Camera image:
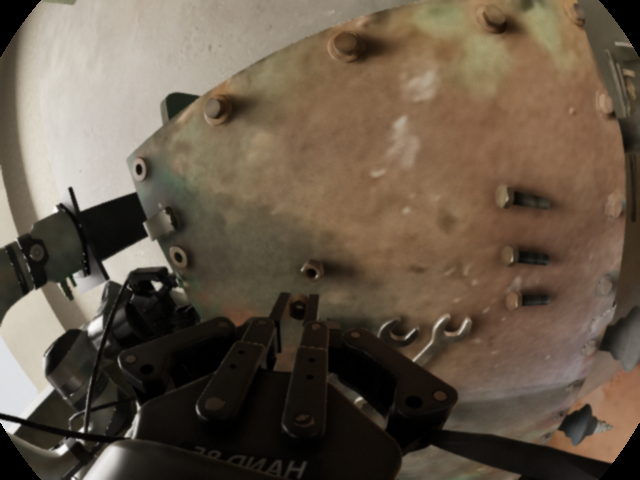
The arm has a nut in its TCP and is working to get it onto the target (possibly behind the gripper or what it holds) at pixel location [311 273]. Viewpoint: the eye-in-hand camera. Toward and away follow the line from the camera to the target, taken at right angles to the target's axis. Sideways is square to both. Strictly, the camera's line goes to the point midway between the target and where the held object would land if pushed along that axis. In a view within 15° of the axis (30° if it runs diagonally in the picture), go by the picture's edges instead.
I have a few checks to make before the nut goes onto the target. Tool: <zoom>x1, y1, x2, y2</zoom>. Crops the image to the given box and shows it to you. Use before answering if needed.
<zoom>260, 240, 360, 340</zoom>
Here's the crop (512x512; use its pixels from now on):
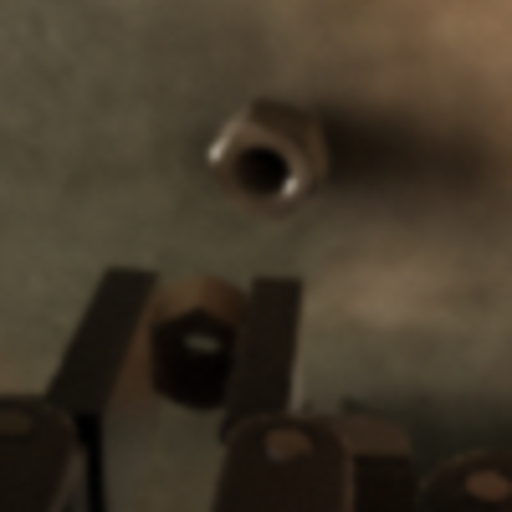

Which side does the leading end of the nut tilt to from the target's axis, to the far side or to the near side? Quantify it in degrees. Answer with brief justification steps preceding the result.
If it were straight, the nut would be seen about 39° from end-on
It's seen about 36° from end-on
Its tail end leans 39 - 36 = 3° to the near side, so its leading end points to the far side
=> 3° to the far side

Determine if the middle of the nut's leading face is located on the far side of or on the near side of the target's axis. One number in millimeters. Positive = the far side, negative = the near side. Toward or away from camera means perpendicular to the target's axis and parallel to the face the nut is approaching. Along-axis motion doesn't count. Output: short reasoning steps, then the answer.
Leading end at (207, 324), target at (263, 173)
Gap along the axis ≈ 26.0 mm
Pushed straight on, it lands at (255, 220)
Its miss has a component of 46.4 px to the far side
Scale that way ≈ 5.89 px/mm
Offset = 46.4 / 5.89 = 7.9 mm
=> 7.9
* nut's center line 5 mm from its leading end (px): (202, 346)
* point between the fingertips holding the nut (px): (205, 344)
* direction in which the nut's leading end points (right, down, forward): [0.06, -0.35, 0.93]
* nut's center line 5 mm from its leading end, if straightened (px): (196, 346)
